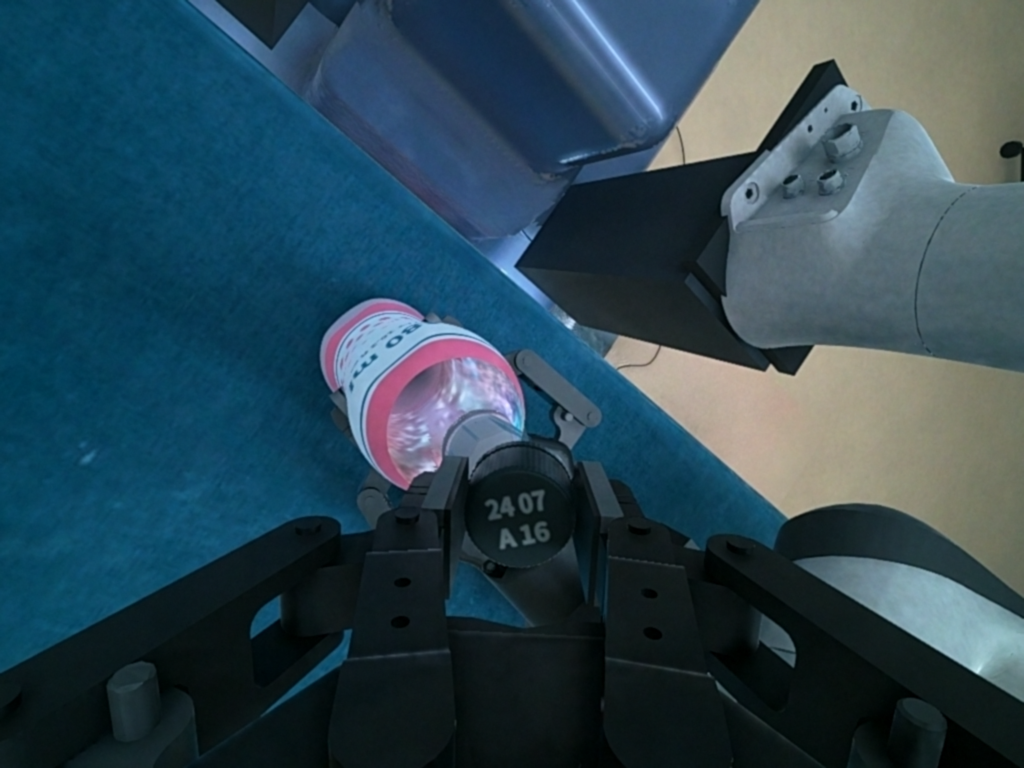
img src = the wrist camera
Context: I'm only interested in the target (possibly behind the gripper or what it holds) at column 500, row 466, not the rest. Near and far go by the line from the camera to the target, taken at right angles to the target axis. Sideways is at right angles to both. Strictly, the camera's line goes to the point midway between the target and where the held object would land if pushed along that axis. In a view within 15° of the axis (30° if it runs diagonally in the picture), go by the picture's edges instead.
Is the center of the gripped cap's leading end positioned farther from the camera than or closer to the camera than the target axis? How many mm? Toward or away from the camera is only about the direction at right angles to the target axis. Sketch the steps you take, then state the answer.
Leading end at (520, 489), target at (500, 466)
Gap along the axis ≈ 7.3 mm
Pushed straight on, it lands at (509, 479)
Its miss has a component of 15.8 px farther from the camera
Scale that way ≈ 2.71 px/mm
Offset = 15.8 / 2.71 = 5.8 mm
Answer: farther, 5.8 mm
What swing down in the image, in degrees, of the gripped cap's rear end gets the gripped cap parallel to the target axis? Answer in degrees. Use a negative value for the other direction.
-19
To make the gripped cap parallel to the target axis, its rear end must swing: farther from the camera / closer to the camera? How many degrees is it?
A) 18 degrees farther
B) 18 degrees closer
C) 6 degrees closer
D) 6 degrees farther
A
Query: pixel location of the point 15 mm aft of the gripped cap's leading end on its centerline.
(519, 513)
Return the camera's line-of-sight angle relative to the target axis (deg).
33 degrees
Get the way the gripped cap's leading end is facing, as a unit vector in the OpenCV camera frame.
[0.02, -0.25, 0.97]
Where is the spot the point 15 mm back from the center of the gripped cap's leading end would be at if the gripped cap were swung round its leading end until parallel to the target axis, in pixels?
(543, 511)
